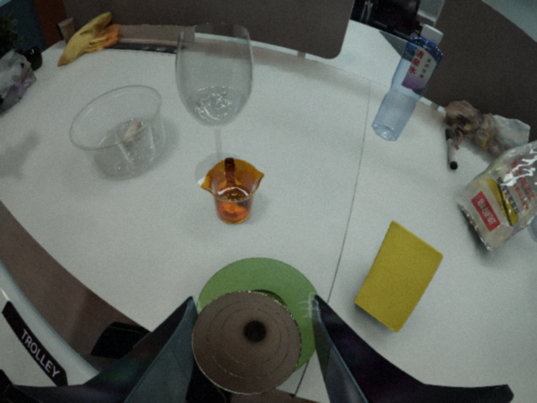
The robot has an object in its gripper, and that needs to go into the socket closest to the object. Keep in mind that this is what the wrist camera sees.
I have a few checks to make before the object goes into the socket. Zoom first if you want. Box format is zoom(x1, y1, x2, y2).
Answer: zoom(190, 213, 380, 403)
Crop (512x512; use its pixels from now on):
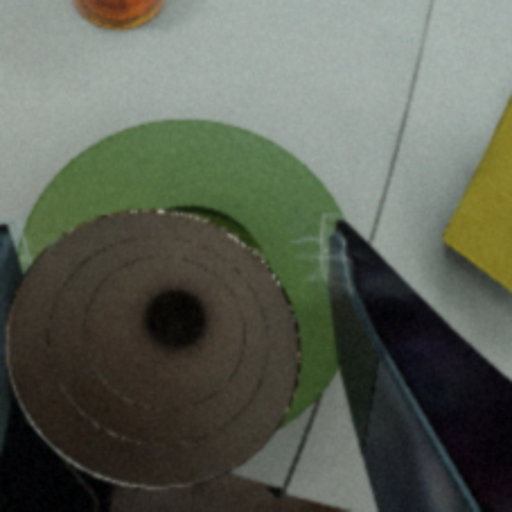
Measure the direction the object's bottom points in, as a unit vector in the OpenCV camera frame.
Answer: [0.02, 0.39, 0.92]
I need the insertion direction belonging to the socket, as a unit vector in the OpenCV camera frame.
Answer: [-0.09, 0.55, 0.83]
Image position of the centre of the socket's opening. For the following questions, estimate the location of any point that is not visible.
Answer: (190, 281)
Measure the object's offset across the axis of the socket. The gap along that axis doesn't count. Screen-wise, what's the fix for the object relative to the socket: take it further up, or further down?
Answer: Take it further up on the screen.
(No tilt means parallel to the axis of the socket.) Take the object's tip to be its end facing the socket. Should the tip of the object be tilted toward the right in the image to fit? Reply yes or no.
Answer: no
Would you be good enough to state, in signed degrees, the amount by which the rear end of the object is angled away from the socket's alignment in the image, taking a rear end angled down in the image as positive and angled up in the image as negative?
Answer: +10.3°
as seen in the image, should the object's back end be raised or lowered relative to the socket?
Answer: it should be raised.
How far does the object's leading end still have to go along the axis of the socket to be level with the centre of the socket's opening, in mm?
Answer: Can't tell exactly when looking along the axis: roughly 2 to 26 mm. A look from the side would help.
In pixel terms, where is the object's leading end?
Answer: (193, 292)
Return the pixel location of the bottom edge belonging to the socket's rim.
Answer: (189, 359)
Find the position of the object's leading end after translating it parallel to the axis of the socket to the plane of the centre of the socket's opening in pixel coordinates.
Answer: (191, 294)
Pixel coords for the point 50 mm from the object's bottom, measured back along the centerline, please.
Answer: (183, 306)
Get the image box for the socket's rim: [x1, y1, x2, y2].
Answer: [109, 205, 268, 359]
